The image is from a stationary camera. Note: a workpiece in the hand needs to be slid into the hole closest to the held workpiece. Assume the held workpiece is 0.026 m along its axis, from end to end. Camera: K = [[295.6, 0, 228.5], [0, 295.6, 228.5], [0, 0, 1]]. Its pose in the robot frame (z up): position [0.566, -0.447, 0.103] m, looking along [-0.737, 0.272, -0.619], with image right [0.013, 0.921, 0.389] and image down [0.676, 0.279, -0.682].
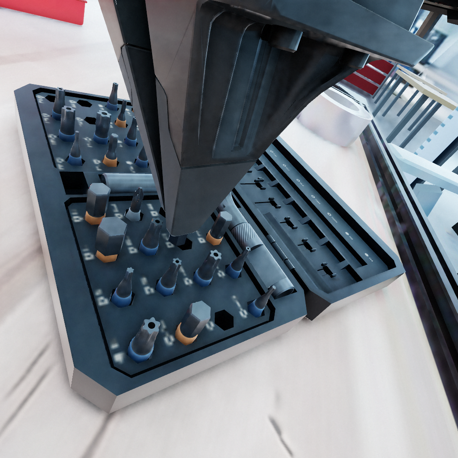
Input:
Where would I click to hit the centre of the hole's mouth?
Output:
(183, 243)
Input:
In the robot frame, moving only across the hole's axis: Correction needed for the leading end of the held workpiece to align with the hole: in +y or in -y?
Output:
+y
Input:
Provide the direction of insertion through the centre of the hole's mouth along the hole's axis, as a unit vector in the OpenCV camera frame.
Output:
[-0.39, 0.68, 0.62]
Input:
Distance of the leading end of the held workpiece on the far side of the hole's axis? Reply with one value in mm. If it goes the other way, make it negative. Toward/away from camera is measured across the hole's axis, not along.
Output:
-3
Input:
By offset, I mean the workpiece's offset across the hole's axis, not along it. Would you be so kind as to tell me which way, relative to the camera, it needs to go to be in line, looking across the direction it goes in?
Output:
Away from the camera
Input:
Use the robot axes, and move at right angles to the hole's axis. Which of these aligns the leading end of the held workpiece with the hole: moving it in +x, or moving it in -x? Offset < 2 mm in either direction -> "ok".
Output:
-x
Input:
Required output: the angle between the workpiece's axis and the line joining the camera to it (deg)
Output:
48°
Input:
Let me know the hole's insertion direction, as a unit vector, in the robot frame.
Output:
[0.00, 0.00, -1.00]
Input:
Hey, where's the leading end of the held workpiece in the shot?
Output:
(176, 240)
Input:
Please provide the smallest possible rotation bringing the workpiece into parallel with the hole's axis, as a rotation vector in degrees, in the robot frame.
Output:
[-5, 4, 0]
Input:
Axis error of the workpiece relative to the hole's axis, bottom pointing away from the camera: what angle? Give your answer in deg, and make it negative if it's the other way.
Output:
-3
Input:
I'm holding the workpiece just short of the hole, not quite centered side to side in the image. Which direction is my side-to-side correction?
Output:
Rightward.
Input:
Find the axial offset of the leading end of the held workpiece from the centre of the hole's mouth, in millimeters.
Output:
3 mm
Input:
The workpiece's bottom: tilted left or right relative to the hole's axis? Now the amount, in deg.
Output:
Right, 5°
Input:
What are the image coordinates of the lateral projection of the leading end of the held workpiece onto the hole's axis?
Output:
(185, 238)
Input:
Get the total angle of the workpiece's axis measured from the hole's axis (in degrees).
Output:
6°
